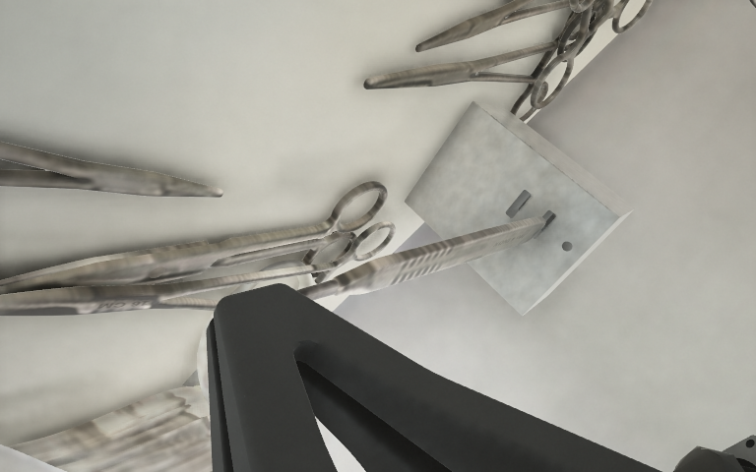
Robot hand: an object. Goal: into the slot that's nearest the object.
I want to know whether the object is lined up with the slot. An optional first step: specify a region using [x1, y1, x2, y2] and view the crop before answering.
[480, 190, 590, 300]
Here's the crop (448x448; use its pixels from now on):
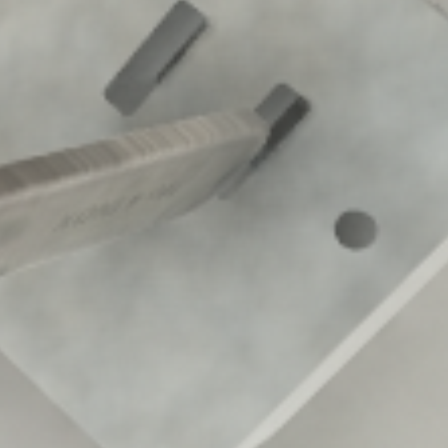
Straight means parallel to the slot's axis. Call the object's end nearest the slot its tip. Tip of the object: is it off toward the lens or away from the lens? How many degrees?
Toward the lens, 5°
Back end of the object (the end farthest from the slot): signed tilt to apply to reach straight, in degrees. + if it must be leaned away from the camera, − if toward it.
-5°
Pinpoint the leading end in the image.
(237, 154)
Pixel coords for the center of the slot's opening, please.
(252, 142)
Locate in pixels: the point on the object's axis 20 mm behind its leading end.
(145, 181)
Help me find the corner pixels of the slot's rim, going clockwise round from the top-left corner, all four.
(281, 79), (313, 106), (224, 203), (194, 177)
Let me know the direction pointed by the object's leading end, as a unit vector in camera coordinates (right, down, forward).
[0.66, -0.13, 0.74]
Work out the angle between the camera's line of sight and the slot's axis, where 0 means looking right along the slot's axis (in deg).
18
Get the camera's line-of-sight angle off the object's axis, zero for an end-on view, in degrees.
23
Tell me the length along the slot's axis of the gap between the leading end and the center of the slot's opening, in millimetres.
7
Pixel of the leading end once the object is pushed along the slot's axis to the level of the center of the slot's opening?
(260, 146)
